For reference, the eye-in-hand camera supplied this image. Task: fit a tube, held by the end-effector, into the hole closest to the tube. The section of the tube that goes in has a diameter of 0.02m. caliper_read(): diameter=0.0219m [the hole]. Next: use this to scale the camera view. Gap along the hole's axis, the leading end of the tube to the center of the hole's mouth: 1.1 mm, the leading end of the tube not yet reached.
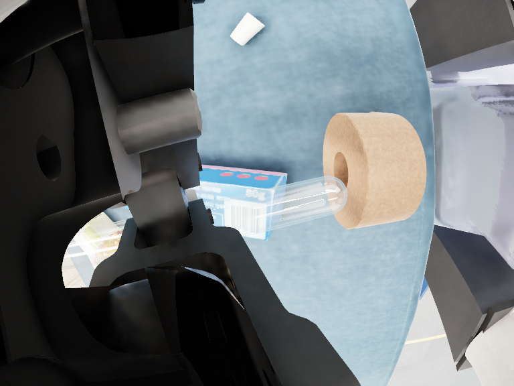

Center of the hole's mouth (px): (340, 171)
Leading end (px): (344, 191)
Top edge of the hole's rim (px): (338, 151)
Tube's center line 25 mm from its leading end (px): (301, 201)
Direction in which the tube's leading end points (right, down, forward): [0.97, -0.21, 0.13]
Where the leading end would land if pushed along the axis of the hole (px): (346, 190)

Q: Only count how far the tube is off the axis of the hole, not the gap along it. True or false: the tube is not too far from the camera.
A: True

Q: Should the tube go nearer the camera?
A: No

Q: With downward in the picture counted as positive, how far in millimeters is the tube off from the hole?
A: +10.8 mm

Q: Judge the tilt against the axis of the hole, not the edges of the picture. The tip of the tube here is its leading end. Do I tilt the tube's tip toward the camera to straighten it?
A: Yes.
